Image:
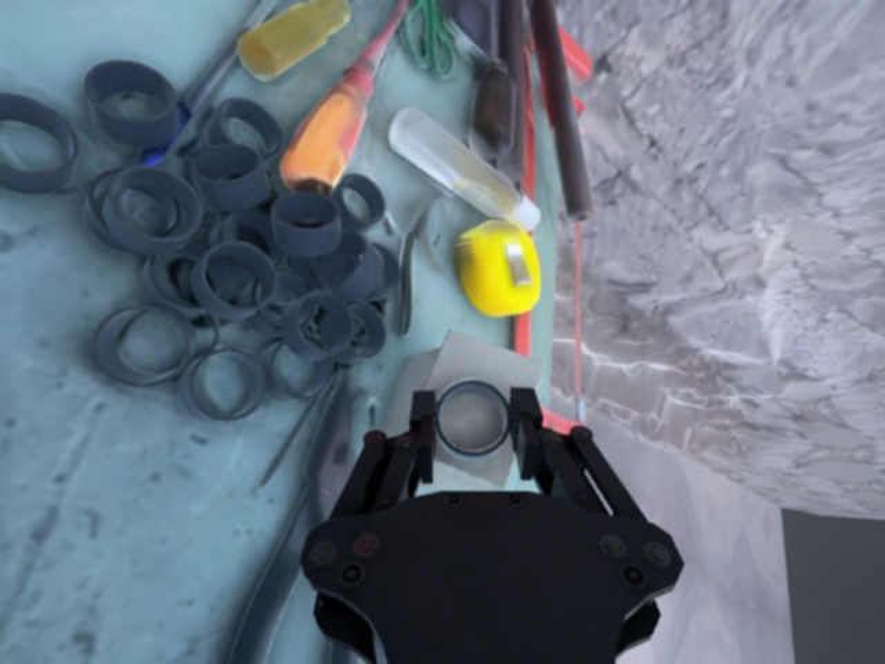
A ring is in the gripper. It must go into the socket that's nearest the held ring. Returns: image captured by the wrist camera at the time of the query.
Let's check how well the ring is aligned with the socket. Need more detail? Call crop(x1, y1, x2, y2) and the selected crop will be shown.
crop(380, 340, 600, 560)
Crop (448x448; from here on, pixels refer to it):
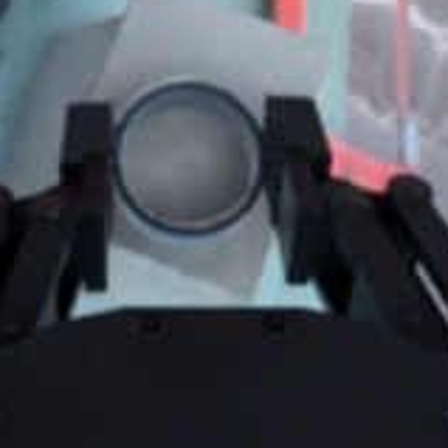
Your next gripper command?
Move the ring 0.9 mm right and 7.7 mm up in the image. Then slide it straight in.
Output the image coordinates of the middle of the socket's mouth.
x=186, y=147
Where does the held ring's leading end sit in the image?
x=185, y=172
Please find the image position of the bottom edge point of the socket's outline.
x=188, y=222
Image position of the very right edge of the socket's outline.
x=260, y=147
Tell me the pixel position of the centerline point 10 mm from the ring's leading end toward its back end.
x=187, y=161
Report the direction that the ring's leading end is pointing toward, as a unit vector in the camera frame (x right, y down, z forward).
[0.02, 0.39, 0.92]
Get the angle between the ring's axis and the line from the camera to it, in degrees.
12°
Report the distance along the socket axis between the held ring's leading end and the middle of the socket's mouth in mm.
Unclear when looking along the axis: about 9 to 30 mm. A look from the side would settle it.
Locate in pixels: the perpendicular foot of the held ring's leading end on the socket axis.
x=189, y=134
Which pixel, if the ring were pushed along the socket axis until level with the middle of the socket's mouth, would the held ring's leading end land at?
x=183, y=183
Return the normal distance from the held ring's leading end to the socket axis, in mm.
7.8 mm
